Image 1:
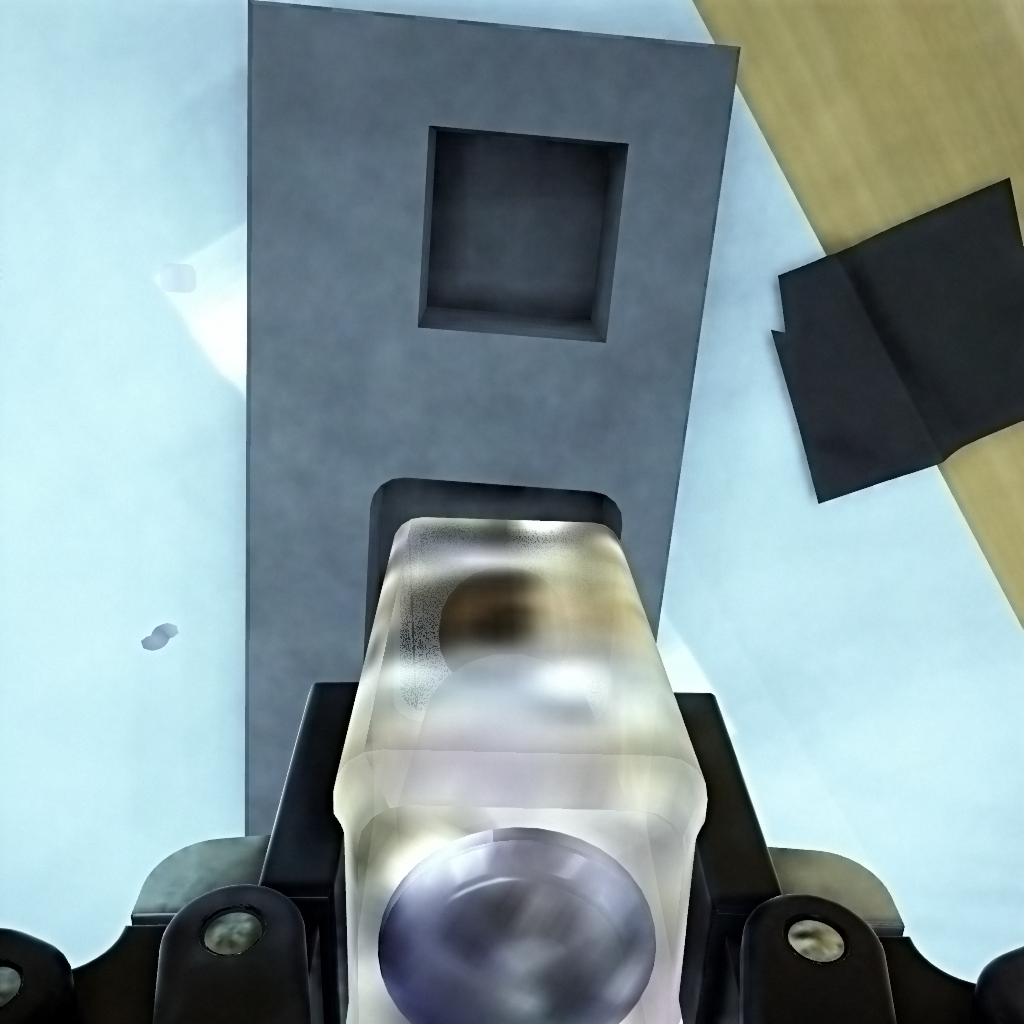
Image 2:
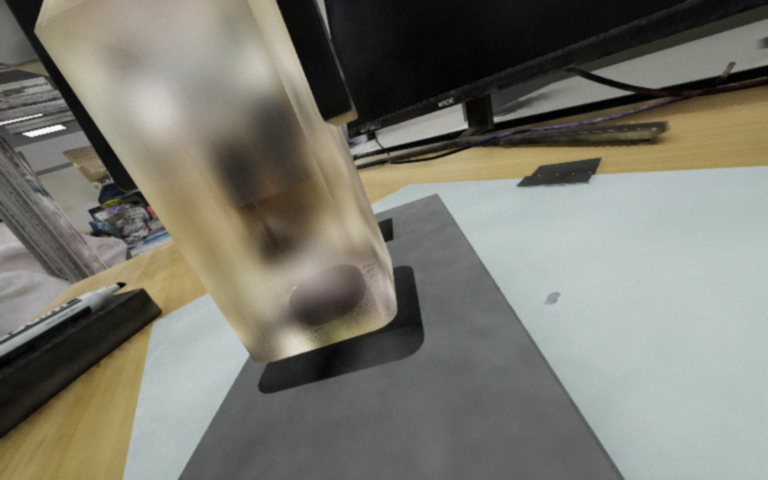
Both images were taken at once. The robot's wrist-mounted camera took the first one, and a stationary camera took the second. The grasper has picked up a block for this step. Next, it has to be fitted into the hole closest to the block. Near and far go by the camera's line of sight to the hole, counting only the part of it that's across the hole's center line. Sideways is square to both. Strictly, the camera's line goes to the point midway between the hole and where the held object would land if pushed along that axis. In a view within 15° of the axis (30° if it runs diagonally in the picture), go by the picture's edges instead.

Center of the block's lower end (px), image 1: (503, 622)
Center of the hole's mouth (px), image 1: (489, 601)
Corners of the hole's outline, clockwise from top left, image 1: (371, 475), (626, 493), (598, 718), (361, 703)
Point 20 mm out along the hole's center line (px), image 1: (490, 652)
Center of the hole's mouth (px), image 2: (346, 317)
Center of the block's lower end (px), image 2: (333, 303)
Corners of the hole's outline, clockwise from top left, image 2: (299, 296), (411, 262), (427, 352), (250, 398)
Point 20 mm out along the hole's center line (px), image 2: (319, 258)
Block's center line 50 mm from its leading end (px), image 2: (249, 132)
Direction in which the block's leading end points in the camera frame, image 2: [0.33, 0.87, 0.36]
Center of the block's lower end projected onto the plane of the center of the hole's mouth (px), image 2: (339, 316)
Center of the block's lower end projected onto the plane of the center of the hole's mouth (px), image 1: (503, 611)
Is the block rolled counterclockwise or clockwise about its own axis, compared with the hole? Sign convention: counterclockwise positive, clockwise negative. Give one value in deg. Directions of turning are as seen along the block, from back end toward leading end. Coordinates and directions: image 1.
+2
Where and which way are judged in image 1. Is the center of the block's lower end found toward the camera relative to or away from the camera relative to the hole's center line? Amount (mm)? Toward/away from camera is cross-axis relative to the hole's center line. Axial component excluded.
Away, 2 mm
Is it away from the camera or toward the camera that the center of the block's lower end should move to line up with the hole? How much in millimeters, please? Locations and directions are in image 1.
Toward, 2 mm
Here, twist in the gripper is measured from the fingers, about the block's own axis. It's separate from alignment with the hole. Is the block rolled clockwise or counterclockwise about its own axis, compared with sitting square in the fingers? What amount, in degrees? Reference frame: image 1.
Clockwise, 1°
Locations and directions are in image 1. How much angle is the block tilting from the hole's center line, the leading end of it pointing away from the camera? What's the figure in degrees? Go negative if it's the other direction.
0
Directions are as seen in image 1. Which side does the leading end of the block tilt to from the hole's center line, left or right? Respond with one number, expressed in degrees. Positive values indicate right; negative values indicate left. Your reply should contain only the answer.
0
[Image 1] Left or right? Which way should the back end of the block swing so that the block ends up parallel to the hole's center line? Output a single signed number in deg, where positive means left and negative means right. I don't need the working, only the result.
0
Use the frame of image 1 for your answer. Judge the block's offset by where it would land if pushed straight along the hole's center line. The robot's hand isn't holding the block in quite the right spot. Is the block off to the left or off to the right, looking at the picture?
It's off to the right.
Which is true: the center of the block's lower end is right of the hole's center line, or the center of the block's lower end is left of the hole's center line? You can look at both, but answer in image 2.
Left
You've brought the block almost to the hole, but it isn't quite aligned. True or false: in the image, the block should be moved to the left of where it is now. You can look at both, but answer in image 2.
False
